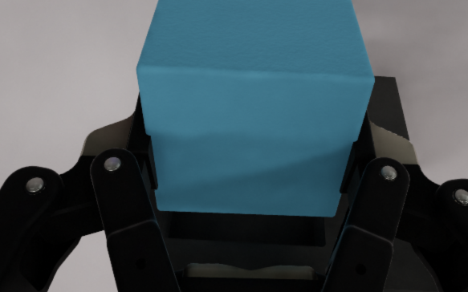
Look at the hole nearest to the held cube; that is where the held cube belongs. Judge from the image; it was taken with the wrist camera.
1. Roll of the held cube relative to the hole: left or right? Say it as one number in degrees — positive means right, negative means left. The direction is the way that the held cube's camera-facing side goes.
1.3
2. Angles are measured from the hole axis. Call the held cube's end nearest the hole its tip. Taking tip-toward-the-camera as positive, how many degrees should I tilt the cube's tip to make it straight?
-6.8 degrees
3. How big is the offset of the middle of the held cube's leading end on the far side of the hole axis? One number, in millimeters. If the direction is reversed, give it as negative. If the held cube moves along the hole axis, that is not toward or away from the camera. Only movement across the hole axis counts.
-4
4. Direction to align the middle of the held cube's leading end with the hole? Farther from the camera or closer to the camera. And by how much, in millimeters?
4 mm farther
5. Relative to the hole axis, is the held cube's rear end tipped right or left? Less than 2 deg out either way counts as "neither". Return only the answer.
neither
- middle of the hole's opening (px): (246,171)
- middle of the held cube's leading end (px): (248,149)
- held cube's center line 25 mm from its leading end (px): (251,100)
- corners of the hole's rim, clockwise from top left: (182,109), (317,118), (325,247), (158,237)
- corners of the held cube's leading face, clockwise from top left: (179,94), (318,101), (335,219), (156,212)
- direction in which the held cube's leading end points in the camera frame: [-0.06, 0.73, 0.68]
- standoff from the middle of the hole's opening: 20 mm
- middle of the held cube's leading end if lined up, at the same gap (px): (248,142)
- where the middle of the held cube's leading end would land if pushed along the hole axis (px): (246,178)
